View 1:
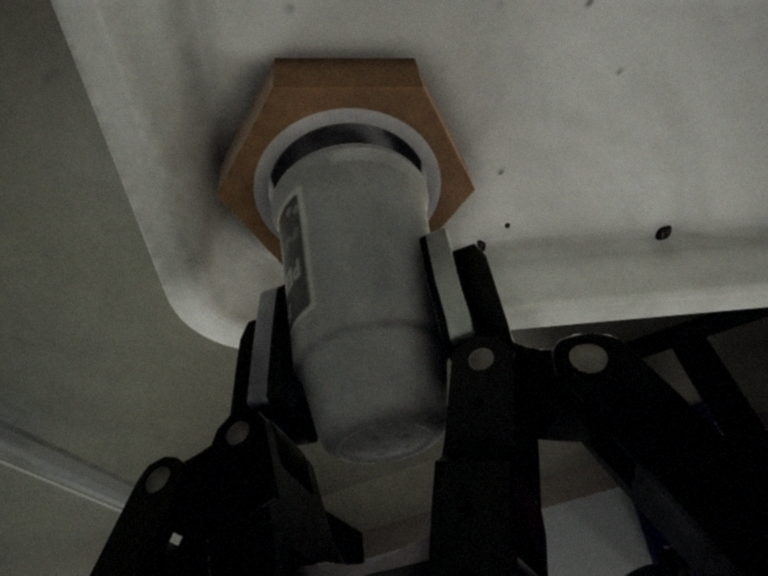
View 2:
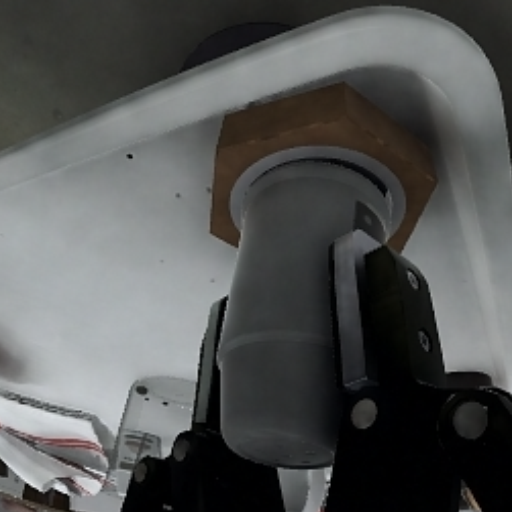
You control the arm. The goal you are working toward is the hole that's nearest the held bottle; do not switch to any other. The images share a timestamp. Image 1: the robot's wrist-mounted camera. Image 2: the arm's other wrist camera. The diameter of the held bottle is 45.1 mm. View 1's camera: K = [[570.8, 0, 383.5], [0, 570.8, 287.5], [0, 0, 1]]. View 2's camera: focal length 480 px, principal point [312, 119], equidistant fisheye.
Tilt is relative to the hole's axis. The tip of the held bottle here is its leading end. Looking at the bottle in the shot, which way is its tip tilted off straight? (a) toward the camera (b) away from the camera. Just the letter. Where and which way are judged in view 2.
b
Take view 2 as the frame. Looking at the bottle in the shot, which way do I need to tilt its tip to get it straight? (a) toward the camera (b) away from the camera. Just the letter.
a
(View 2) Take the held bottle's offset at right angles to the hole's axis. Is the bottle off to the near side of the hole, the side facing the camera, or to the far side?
near
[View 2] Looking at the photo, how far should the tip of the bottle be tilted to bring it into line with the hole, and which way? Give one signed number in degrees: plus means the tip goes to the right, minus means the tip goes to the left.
-5°
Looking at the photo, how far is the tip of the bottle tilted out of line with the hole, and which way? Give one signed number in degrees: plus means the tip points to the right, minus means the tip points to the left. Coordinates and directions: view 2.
5°
